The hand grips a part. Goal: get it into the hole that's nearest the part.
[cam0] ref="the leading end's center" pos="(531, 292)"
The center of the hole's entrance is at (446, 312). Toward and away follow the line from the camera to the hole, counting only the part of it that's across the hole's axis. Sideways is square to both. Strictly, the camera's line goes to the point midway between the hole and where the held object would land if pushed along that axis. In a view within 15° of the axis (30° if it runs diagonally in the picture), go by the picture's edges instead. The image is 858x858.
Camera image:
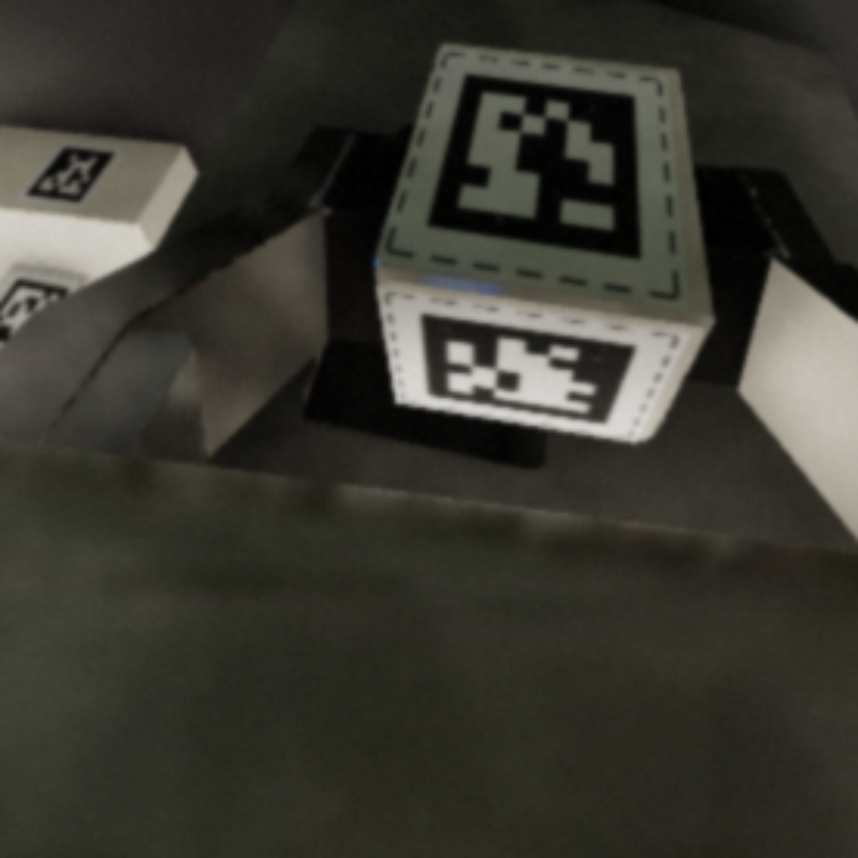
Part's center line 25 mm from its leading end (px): (547, 180)
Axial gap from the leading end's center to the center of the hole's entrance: 11.6 mm
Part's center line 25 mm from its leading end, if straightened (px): (601, 192)
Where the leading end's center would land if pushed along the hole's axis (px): (507, 327)
